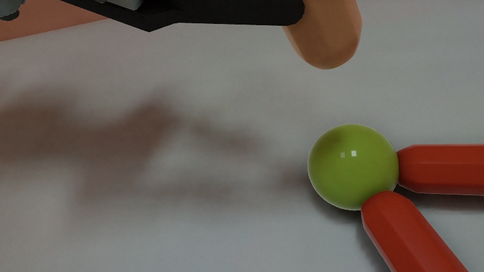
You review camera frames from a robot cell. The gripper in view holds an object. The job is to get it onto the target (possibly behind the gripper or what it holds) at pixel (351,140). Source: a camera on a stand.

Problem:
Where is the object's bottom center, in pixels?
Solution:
(360, 113)
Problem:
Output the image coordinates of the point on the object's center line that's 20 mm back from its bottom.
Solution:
(341, 70)
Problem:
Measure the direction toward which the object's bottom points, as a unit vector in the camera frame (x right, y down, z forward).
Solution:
[0.52, 0.59, 0.62]
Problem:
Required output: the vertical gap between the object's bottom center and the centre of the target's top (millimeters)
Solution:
10.7 mm
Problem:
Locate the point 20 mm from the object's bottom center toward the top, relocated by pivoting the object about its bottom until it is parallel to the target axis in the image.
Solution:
(362, 66)
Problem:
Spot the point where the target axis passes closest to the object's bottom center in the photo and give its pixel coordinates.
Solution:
(352, 121)
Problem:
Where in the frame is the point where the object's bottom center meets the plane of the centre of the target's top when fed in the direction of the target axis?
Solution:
(359, 133)
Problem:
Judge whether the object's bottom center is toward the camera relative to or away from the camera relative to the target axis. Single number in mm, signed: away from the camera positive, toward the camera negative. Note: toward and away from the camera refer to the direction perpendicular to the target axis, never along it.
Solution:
3.6
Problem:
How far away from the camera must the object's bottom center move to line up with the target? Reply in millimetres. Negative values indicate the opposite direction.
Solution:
-3.6
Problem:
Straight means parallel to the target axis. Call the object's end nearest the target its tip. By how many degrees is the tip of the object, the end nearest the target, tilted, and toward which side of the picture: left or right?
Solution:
17° to the right
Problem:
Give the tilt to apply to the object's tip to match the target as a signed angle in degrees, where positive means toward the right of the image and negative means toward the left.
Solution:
-17°
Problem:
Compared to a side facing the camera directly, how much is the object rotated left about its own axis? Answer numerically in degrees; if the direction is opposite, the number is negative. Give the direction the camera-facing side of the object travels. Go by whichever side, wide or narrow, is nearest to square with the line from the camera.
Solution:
-18
